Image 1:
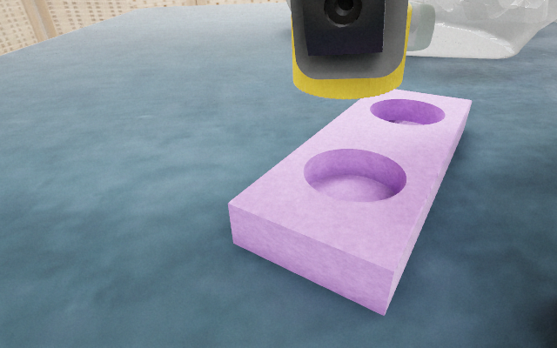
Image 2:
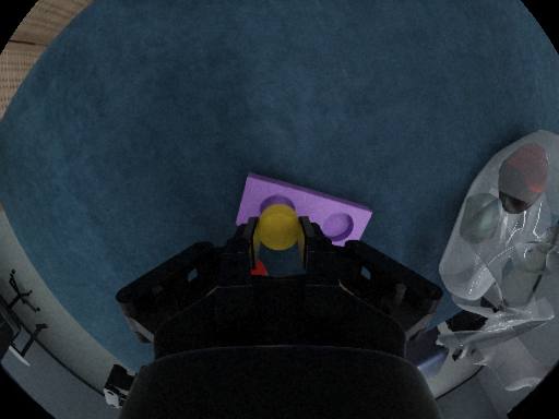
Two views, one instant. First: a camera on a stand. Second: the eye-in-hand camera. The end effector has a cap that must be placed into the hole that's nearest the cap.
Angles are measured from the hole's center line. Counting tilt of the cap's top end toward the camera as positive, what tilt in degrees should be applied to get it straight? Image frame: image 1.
-3.8°
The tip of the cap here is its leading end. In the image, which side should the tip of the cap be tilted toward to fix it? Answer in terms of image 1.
Left
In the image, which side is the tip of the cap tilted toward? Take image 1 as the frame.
Right
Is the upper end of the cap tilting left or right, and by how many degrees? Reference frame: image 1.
Left, 1.5 degrees
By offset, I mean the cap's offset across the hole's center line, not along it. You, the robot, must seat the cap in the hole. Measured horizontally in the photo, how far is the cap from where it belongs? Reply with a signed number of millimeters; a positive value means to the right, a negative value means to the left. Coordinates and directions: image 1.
-4.7 mm
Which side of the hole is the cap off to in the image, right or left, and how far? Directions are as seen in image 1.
Left, 4.7 mm
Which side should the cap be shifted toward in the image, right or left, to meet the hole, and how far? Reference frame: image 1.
Right, 4.7 mm
